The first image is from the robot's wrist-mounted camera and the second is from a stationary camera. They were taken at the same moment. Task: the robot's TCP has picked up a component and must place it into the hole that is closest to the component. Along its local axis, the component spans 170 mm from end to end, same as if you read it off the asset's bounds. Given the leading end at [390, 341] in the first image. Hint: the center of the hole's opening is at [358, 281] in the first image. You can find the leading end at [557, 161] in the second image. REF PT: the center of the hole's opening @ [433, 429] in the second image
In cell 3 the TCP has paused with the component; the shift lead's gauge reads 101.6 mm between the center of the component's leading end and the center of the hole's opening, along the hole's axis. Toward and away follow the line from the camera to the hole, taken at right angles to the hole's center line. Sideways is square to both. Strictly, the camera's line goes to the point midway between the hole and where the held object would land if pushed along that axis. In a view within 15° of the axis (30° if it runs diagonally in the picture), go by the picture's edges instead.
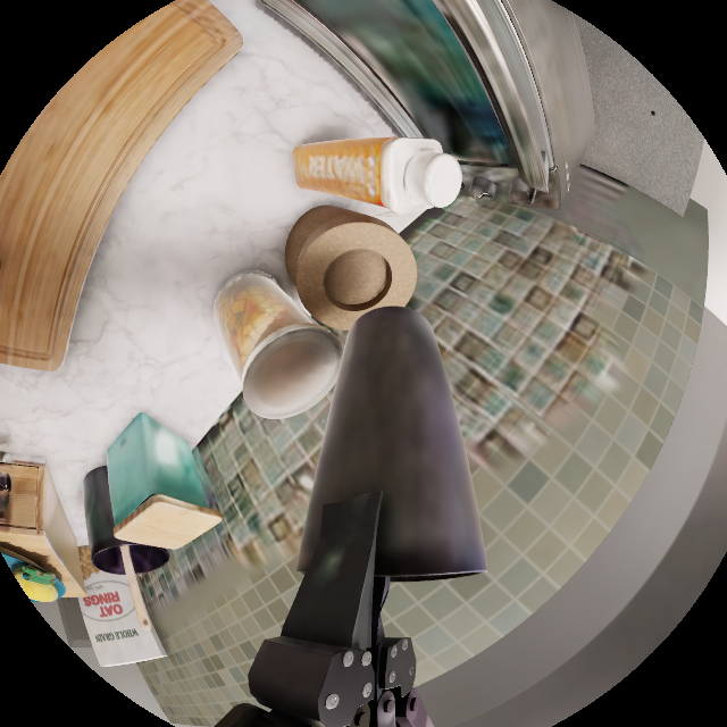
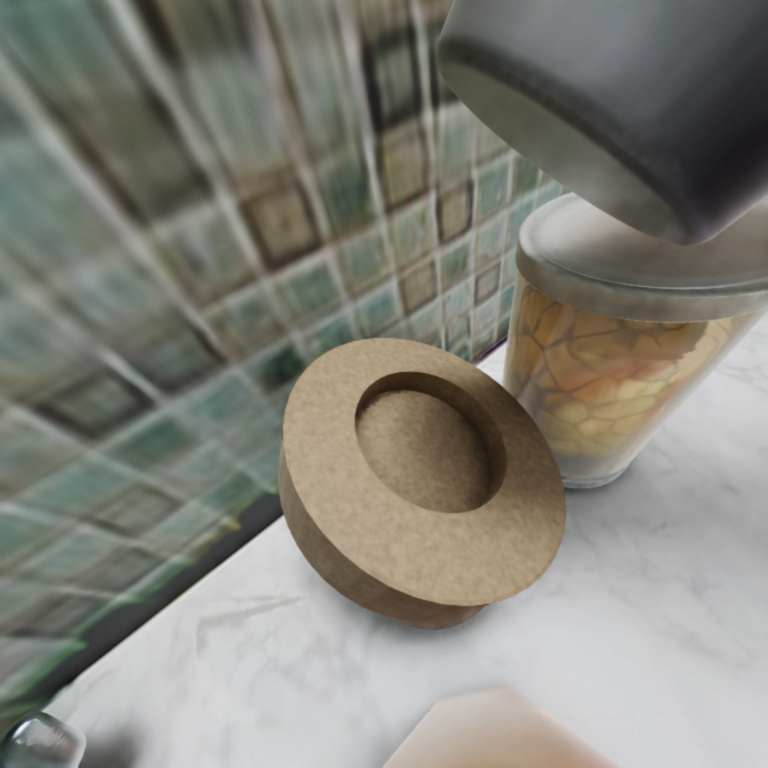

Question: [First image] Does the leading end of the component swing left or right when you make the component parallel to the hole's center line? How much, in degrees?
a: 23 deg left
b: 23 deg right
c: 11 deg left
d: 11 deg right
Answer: c
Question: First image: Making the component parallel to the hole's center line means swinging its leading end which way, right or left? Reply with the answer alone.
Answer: left
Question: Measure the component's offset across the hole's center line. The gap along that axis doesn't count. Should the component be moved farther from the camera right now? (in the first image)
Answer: No
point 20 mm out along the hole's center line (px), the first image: [360, 290]
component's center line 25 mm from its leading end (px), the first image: [390, 363]
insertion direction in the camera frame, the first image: [-0.14, -0.68, 0.72]
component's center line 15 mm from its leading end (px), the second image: [617, 80]
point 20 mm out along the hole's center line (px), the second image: [452, 402]
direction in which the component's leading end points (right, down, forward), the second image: [-0.47, 0.65, 0.60]
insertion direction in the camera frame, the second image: [-0.29, 0.67, 0.68]
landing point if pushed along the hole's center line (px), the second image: [406, 420]
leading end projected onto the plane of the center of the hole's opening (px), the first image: [369, 284]
